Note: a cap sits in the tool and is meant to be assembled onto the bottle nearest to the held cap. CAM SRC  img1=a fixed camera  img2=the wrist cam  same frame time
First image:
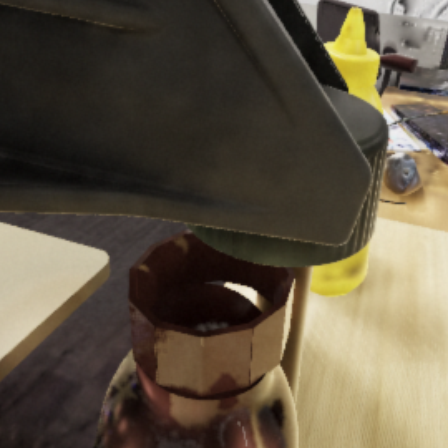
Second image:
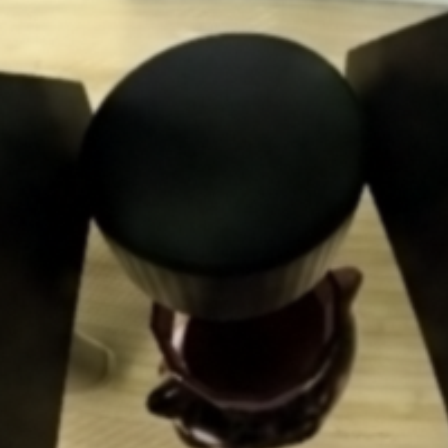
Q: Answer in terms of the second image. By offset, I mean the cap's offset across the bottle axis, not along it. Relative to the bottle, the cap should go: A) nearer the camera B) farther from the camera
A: A
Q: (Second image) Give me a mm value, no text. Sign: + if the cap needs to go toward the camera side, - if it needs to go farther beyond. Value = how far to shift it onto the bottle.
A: 12.7
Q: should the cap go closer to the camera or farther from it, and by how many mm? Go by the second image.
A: closer to the camera, 12.7 mm
